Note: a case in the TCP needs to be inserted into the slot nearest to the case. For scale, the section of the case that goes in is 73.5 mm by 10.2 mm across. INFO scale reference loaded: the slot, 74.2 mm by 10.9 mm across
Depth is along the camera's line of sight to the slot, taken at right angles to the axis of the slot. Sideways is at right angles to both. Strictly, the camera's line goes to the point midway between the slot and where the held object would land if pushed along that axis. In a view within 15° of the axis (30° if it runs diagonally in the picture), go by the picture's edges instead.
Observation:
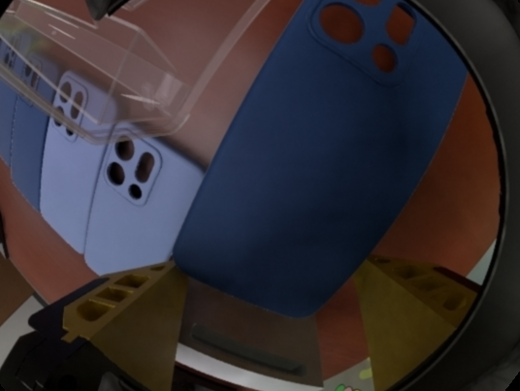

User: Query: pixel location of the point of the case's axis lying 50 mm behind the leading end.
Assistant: [301, 209]
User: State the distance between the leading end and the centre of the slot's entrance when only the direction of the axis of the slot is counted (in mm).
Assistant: 29.2 mm
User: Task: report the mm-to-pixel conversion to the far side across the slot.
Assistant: 1.4
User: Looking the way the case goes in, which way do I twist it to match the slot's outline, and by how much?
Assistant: Clockwise, 2°
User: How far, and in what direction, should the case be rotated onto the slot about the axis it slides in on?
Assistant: 2 degrees clockwise
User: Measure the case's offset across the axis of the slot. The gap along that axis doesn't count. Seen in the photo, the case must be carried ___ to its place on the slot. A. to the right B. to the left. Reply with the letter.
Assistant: A
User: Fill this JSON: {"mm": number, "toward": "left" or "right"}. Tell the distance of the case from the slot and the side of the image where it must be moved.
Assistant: {"mm": 28.7, "toward": "right"}
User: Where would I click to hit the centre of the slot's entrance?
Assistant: [254, 355]
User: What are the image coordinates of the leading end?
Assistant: [240, 294]
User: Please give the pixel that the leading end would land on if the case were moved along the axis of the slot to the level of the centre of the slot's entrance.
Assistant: [214, 321]
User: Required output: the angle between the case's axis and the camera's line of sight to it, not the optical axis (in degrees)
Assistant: 48°
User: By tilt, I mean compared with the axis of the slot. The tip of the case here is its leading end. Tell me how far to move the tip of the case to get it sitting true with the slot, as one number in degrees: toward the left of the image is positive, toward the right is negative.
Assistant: 4°
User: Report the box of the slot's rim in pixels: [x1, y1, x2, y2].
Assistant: [189, 323, 306, 376]
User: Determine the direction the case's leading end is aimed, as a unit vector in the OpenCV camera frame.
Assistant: [-0.48, 0.83, 0.29]
